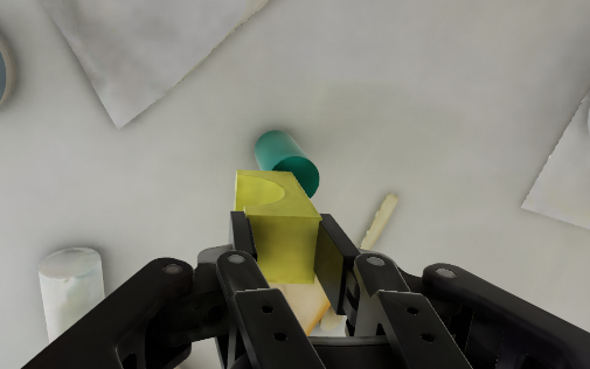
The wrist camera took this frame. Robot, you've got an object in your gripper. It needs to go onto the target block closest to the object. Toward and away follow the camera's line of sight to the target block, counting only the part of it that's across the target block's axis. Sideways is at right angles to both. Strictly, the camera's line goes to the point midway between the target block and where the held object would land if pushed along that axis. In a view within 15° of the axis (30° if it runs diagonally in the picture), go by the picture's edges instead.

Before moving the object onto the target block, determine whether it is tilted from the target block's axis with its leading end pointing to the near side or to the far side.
far side
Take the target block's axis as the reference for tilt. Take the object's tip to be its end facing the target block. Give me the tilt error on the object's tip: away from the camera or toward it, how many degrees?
Away from the camera, 3°
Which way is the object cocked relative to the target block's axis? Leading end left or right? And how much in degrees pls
0°
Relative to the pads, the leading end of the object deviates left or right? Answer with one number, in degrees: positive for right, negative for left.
1
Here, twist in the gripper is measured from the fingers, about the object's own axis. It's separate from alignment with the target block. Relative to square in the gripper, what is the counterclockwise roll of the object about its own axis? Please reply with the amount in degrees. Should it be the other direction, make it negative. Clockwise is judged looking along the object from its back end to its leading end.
0
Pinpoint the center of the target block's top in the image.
(294, 181)
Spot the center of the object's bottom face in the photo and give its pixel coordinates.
(261, 196)
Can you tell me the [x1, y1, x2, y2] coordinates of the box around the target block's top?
[268, 156, 320, 205]
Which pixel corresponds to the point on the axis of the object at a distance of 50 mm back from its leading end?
(276, 239)
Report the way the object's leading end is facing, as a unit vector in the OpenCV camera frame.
[-0.05, -0.27, 0.96]
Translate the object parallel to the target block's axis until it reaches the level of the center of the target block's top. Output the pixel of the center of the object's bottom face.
(260, 193)
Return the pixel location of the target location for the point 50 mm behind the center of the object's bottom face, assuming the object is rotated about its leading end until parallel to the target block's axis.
(280, 243)
